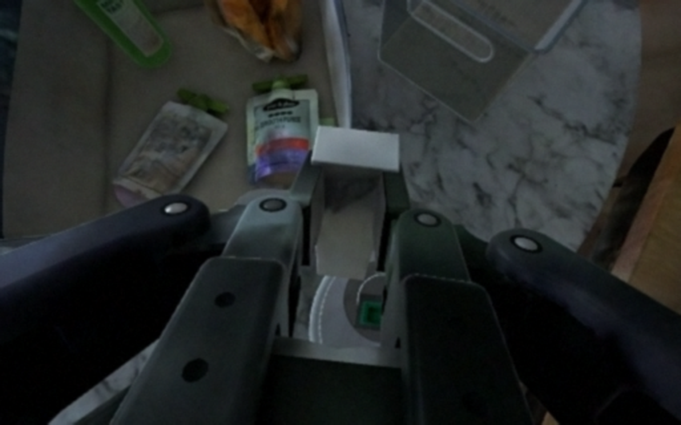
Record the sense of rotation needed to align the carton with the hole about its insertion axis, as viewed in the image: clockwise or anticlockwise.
clockwise

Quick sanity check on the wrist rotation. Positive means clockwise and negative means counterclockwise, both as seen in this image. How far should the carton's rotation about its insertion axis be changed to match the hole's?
5.2°

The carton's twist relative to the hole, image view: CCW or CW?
CCW

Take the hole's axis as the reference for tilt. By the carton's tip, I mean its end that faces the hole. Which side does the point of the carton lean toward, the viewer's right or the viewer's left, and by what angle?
The viewer's left, 19.4°

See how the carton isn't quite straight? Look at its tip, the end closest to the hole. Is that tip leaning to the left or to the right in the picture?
Left
